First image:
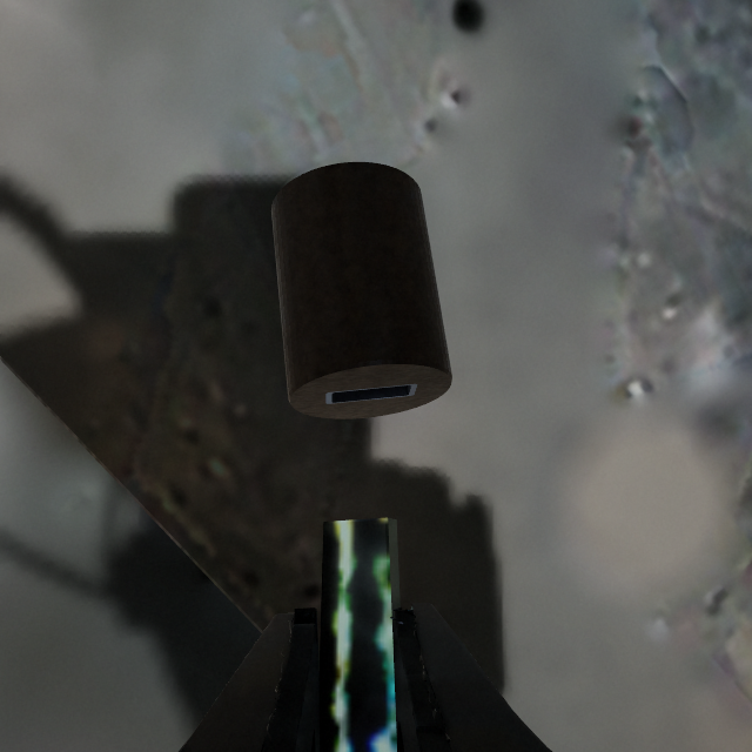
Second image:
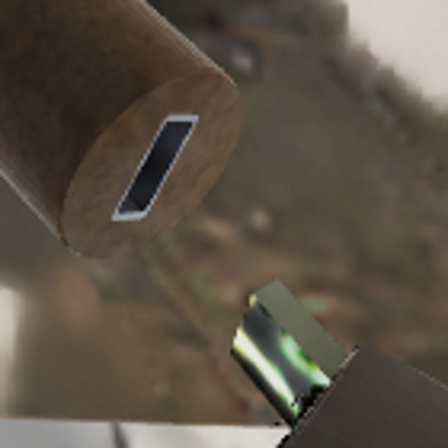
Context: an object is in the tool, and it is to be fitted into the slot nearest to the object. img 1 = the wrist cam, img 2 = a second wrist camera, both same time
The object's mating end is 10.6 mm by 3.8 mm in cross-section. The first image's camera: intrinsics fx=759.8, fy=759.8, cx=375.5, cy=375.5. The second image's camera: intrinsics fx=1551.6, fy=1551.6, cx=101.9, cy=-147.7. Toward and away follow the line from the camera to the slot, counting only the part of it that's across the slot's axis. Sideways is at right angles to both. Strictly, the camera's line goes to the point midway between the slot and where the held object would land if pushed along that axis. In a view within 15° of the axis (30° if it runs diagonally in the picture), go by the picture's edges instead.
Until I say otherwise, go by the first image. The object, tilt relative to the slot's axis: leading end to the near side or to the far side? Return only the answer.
Near side

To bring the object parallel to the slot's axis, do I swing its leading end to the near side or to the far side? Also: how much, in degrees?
Far side, 3 deg
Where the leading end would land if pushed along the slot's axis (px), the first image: (345, 396)

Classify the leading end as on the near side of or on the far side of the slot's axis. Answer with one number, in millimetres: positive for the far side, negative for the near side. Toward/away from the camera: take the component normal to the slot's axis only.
-0.5
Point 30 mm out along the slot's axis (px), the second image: (363, 375)
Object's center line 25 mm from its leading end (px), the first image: (361, 721)
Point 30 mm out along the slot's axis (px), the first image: (399, 610)

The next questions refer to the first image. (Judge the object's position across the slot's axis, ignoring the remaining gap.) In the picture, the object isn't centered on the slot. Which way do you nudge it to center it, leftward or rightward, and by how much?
Rightward, 3.7 mm

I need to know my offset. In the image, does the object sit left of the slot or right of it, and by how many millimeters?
Left of it, 3.7 mm
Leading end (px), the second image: (253, 315)

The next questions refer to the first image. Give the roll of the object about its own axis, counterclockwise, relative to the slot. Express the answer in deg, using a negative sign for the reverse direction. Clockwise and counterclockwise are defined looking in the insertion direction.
26

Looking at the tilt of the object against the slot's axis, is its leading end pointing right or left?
Right

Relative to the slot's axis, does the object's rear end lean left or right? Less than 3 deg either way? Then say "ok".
Left
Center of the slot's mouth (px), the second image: (155, 167)
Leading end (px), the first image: (360, 520)
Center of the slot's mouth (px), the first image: (371, 394)
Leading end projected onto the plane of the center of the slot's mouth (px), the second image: (137, 197)
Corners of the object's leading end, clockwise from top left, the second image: (250, 294), (280, 277), (256, 335), (227, 353)
